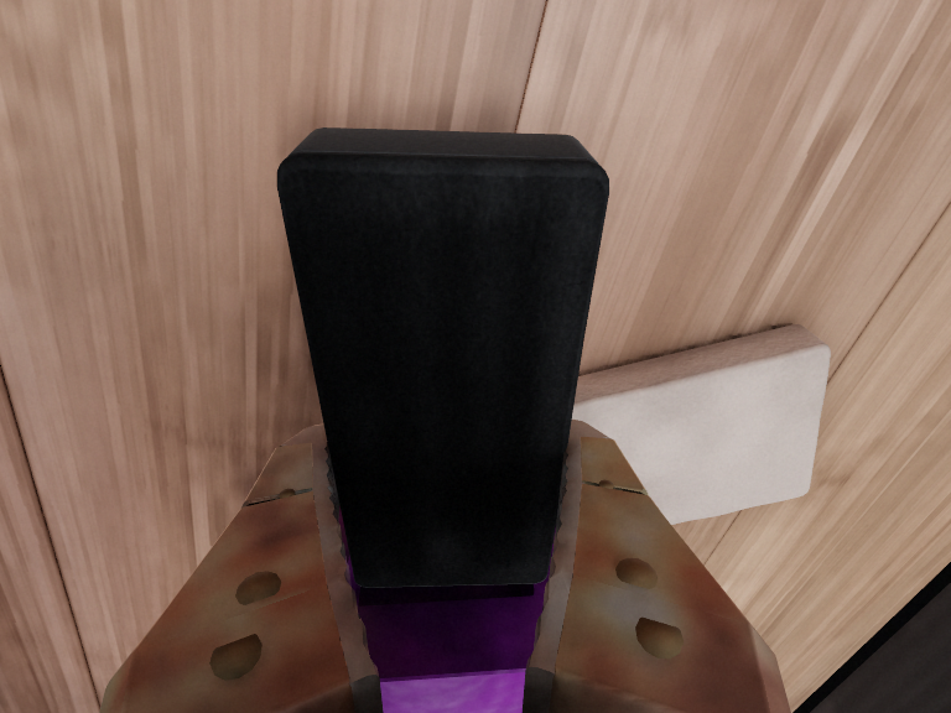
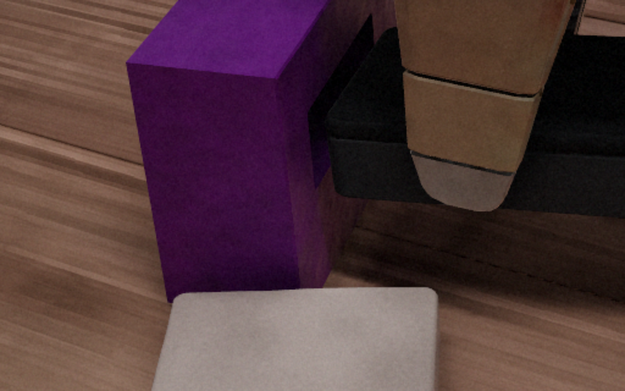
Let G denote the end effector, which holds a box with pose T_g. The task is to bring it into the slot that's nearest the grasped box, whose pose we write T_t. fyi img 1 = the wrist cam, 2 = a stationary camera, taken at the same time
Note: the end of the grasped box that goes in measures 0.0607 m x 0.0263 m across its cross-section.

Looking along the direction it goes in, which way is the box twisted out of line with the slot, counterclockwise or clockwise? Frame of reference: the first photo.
It's twisted 1.5° clockwise out of line.

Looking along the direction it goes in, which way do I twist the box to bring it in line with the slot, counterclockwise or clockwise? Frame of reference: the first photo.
Twist it 1.5° counterclockwise.

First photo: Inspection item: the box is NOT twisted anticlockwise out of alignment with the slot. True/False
True

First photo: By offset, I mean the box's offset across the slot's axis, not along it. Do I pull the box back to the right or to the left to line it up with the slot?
left

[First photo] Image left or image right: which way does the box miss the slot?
Image right

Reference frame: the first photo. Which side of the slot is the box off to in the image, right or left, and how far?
Right, 4.7 mm

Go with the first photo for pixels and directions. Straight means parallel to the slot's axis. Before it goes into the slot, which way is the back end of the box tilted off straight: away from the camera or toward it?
The back end is tilted 3.3° toward the camera.
